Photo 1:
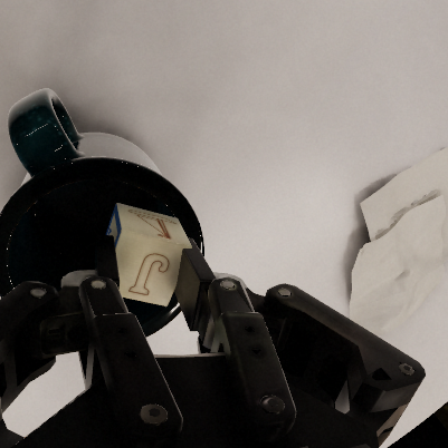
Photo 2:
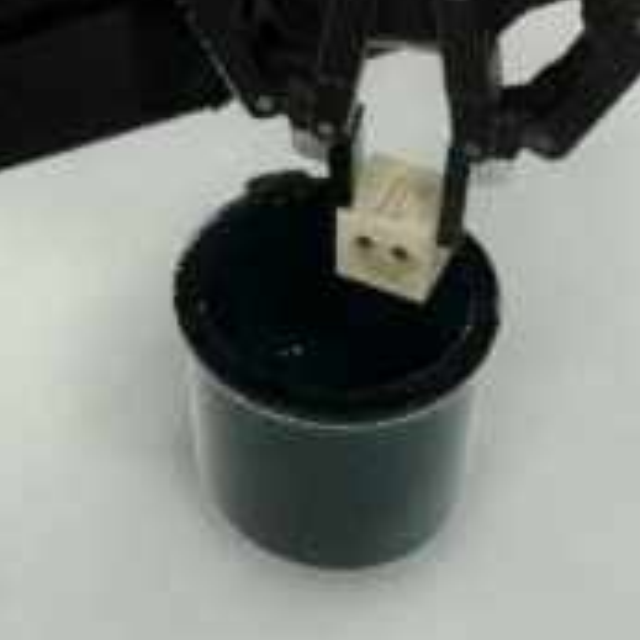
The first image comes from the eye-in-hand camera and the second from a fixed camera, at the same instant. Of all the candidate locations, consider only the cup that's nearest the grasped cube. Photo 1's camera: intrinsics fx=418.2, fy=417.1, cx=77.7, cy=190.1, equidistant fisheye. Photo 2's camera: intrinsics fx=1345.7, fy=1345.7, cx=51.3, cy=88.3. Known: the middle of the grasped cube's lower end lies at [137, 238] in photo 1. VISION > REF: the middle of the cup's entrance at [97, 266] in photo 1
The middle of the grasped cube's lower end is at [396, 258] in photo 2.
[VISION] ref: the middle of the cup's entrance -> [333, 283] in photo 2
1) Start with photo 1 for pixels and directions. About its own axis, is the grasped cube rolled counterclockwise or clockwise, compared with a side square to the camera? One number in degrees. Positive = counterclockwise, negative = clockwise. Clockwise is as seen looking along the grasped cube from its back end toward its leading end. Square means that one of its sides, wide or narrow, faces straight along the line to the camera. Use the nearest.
-31.5
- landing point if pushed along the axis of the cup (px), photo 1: [137, 238]

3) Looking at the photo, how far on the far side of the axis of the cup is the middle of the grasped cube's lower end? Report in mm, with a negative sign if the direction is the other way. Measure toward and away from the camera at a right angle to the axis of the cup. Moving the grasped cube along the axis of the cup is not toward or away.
-11.0

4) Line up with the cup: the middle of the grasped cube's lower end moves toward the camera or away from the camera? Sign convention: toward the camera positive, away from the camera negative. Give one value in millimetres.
-11.0
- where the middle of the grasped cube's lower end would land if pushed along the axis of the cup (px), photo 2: [396, 259]
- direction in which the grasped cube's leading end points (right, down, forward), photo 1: [0.02, -0.32, 0.95]

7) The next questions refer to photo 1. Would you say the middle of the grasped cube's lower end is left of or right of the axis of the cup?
right

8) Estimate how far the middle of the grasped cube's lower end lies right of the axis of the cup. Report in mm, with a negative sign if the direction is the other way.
20.3
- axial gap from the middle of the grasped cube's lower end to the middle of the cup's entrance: 0.6 mm
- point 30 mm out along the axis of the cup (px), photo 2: [334, 216]
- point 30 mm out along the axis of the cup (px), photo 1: [100, 301]
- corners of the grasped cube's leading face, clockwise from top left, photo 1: [116, 201], [178, 217], [157, 272], [97, 258]
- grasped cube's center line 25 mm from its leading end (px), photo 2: [398, 203]
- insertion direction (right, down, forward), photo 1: [0.01, -0.31, 0.95]

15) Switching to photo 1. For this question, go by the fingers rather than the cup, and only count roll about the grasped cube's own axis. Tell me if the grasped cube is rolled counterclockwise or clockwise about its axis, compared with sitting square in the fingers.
clockwise
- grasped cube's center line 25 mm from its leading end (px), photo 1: [144, 265]

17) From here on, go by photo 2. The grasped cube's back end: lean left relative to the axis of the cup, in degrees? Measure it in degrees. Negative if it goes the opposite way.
0.5
